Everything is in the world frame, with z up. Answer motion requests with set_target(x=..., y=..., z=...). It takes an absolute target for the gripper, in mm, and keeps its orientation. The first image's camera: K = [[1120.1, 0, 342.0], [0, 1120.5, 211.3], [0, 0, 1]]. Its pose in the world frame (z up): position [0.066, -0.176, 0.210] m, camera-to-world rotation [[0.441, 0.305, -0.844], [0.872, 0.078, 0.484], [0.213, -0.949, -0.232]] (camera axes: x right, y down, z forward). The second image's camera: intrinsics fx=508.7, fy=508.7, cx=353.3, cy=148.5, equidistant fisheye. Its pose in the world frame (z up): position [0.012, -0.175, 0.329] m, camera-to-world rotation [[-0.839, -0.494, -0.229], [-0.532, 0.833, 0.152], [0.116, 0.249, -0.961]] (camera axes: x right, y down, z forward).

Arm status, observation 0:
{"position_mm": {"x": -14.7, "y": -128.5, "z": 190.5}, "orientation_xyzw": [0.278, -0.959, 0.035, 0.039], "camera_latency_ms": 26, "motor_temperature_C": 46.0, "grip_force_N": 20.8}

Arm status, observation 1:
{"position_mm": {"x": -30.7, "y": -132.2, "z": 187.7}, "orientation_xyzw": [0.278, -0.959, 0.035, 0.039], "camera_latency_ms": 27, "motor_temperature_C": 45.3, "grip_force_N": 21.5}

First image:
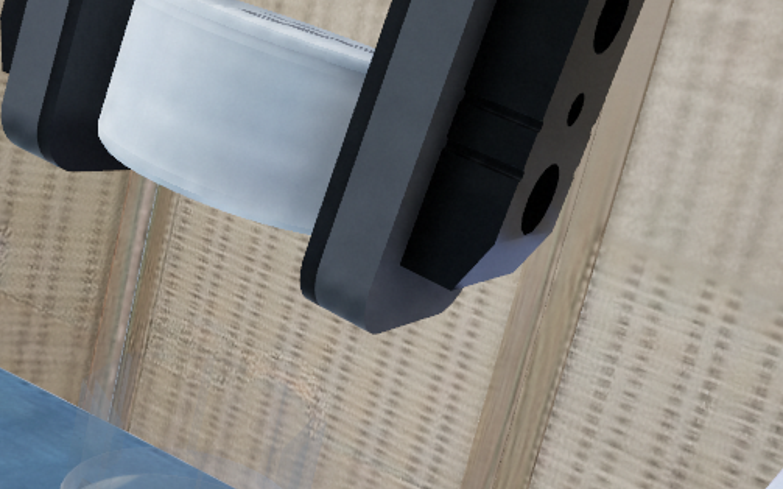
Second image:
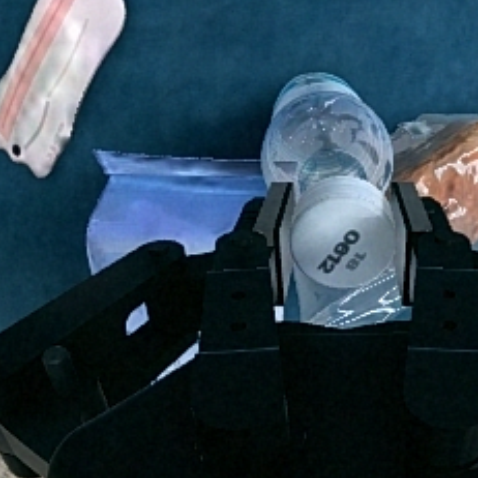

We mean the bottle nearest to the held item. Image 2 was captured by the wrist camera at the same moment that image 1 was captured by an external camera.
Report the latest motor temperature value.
45.3 C
